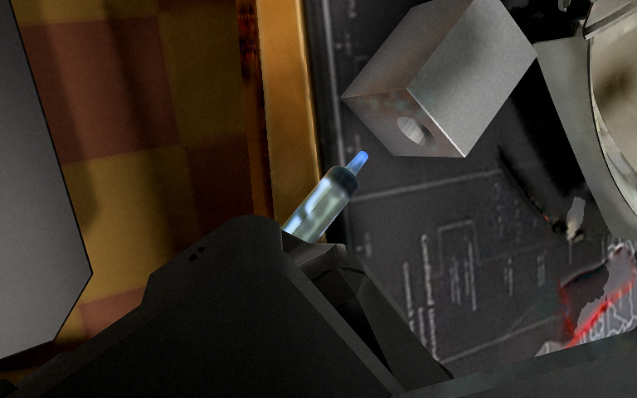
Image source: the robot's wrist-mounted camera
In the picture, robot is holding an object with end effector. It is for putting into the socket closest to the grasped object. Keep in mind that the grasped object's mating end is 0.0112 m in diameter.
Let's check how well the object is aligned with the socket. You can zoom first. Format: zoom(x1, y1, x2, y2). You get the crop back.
zoom(270, 40, 510, 280)
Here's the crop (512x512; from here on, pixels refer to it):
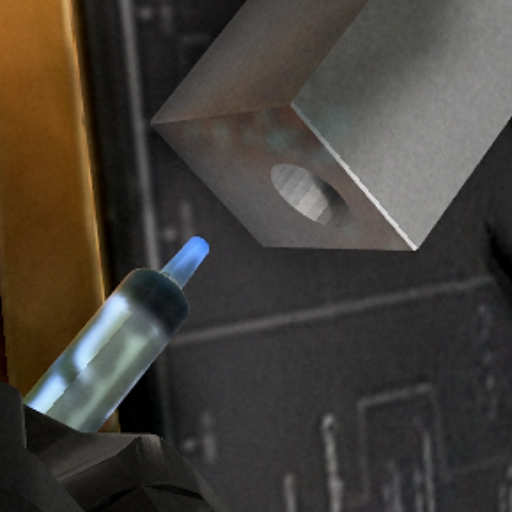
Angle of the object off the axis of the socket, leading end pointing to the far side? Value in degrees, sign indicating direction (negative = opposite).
13
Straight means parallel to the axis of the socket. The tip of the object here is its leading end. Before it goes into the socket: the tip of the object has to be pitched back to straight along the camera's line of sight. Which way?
Toward the lens
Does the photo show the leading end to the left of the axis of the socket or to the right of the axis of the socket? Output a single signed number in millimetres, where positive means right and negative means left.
-9.4
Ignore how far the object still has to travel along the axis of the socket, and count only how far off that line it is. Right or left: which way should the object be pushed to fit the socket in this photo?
It should be pushed to the right.
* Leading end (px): (201, 243)
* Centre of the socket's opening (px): (310, 196)
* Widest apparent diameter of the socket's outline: 95 px
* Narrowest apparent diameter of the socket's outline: 40 px
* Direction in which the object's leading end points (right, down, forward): [0.57, -0.69, 0.46]
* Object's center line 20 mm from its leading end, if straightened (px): (127, 340)
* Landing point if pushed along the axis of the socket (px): (264, 160)
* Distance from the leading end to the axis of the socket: 9.4 mm
